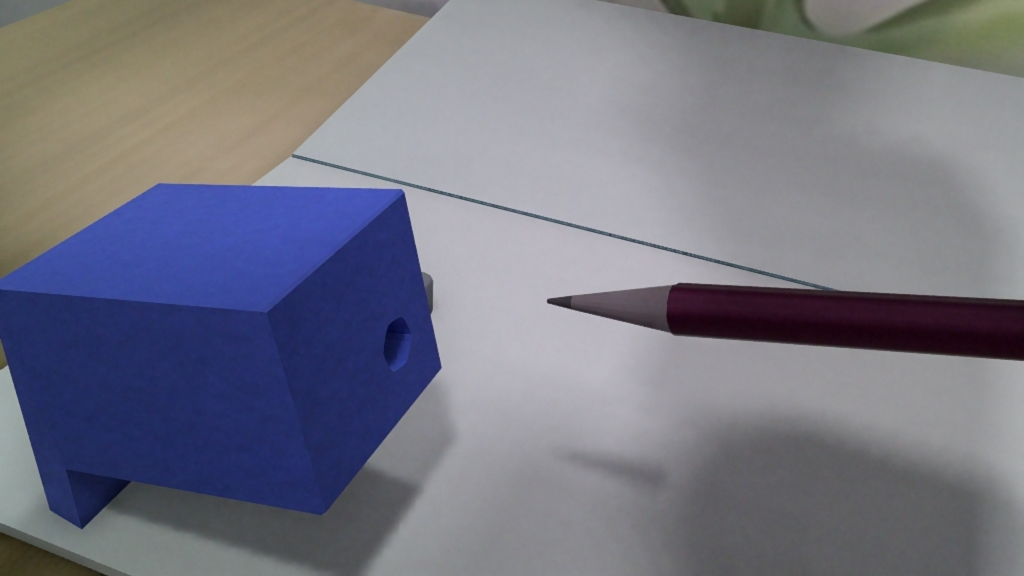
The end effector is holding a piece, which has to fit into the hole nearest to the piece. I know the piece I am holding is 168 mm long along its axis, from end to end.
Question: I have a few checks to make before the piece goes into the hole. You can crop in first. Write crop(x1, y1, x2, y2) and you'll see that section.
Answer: crop(300, 80, 700, 480)
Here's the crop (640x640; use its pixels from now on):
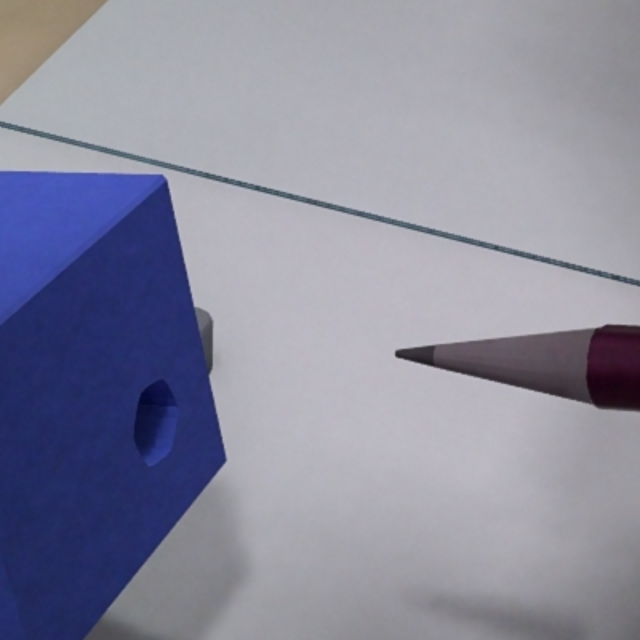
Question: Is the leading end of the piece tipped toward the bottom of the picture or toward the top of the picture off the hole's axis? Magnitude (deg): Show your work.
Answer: Leading end at (396, 353)
20 mm back along its center line: (587, 365)
If it were straight, that would be at (587, 367)
The difference has a component of 1.6 px toward the top of the picture
At about 10.31 px/mm, that's 1.6 / 10.31 = 0.2 mm
Its back end leans asin(0.2 / 20) = 1° that way, so its leading end points toward the bottom of the picture
=> 1 deg down
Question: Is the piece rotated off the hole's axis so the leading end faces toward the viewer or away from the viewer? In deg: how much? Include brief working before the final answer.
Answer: Leading end at (396, 353)
20 mm back along its center line: (587, 365)
If it were straight, that would be at (587, 367)
The difference has a component of 0.6 px toward the viewer
At about 2.73 px/mm, that's 0.6 / 2.73 = 0.2 mm
Its back end leans asin(0.2 / 20) = 1° that way, so its leading end points away from the viewer
=> 1 deg away
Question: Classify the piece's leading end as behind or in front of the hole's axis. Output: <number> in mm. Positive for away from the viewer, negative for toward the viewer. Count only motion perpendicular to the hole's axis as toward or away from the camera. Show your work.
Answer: Leading end at (396, 353), hole at (156, 422)
Gap along the axis ≈ 26.2 mm
Pushed straight in, it lands at (172, 337)
Its miss has a component of 8.9 px away from the viewer
Scale that way ≈ 4.64 px/mm
Offset = 8.9 / 4.64 = 1.9 mm
=> +1.9
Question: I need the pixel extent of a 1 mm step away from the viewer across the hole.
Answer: 4.7
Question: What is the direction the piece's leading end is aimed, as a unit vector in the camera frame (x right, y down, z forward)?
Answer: [-0.91, -0.05, 0.41]
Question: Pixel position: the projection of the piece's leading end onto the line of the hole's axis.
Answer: (381, 443)
